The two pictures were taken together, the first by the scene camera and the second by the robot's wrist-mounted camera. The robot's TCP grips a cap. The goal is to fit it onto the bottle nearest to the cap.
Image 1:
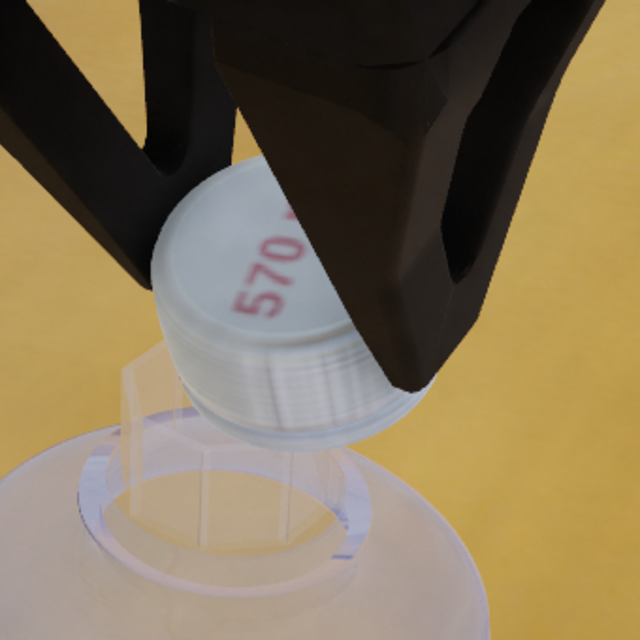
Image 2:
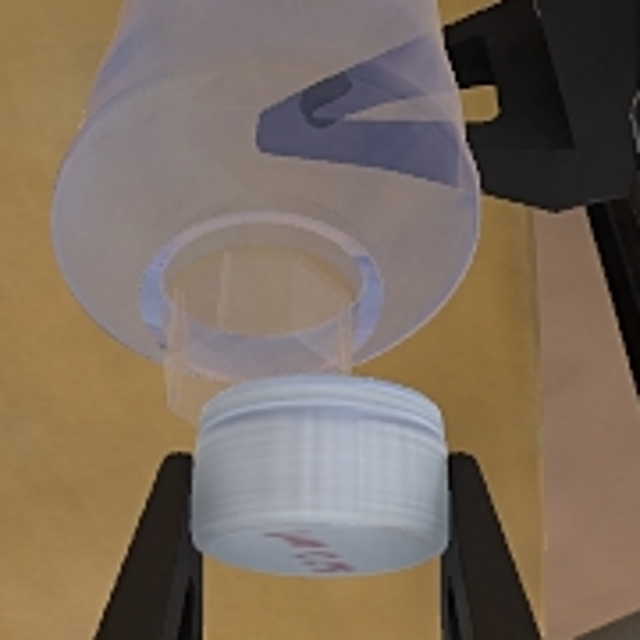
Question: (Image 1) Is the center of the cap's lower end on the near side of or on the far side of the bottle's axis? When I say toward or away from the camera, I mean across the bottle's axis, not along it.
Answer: near side
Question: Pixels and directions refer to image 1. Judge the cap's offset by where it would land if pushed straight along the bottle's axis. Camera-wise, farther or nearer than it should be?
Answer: Nearer
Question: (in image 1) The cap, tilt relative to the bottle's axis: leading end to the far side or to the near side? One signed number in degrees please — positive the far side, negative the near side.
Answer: 15
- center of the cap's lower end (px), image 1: (312, 350)
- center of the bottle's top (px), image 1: (232, 387)
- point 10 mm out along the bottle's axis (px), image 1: (235, 318)
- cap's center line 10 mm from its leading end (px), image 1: (301, 293)
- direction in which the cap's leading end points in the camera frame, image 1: [0.09, 0.64, 0.77]
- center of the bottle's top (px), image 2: (257, 390)
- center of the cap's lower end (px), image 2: (321, 418)
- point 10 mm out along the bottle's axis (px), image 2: (254, 447)
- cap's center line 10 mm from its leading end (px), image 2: (320, 490)
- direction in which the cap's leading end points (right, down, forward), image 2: [0.00, -0.81, 0.58]
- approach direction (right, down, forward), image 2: [-0.02, -0.60, 0.80]
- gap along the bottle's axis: 7.4 mm
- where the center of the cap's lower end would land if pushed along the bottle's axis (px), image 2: (321, 376)
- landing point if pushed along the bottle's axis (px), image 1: (308, 400)
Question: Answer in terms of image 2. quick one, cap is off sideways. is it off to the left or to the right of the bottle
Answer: to the right
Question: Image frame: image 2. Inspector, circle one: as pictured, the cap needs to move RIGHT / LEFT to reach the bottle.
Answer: Left
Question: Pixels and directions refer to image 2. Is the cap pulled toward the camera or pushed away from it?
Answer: pulled
